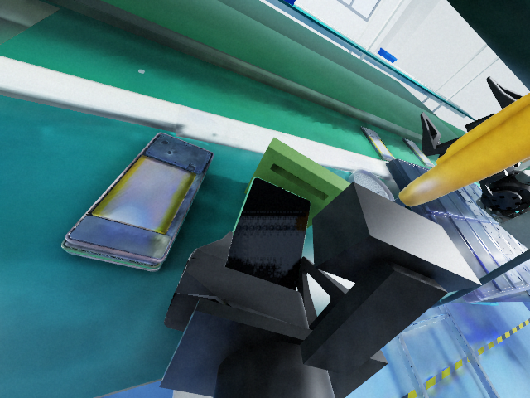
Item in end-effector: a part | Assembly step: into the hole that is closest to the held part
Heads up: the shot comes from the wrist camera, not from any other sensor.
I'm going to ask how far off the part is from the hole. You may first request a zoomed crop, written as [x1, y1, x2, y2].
[180, 130, 390, 340]
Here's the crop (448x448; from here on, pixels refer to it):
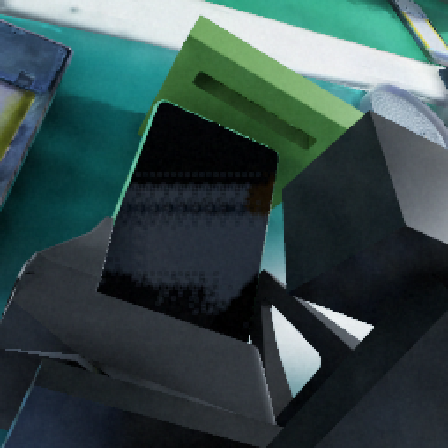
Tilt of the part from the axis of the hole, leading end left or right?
left
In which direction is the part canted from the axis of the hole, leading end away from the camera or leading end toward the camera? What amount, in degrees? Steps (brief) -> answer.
If it were straight, the part would be seen about 44° from end-on
It's seen about 58° from end-on
Its back end leans 58 - 44 = 14° away from the camera, so its leading end points toward the camera
Answer: toward, 14°
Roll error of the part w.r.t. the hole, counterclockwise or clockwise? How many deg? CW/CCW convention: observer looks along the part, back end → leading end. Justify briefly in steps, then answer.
Across its leading end, its midline runs from (160, 100) to (275, 152)
Matched to the hole, that would run from (159, 100) to (275, 151)
So it's rolled about 1° clockwise
Answer: clockwise, 1°
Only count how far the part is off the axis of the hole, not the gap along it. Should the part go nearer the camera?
Yes
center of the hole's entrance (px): (255, 111)
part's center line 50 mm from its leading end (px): (198, 205)
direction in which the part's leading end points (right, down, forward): [0.27, -0.85, 0.46]
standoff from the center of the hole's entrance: 19.2 mm
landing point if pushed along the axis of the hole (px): (227, 106)
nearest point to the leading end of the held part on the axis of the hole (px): (248, 132)
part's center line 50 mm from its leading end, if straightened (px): (194, 192)
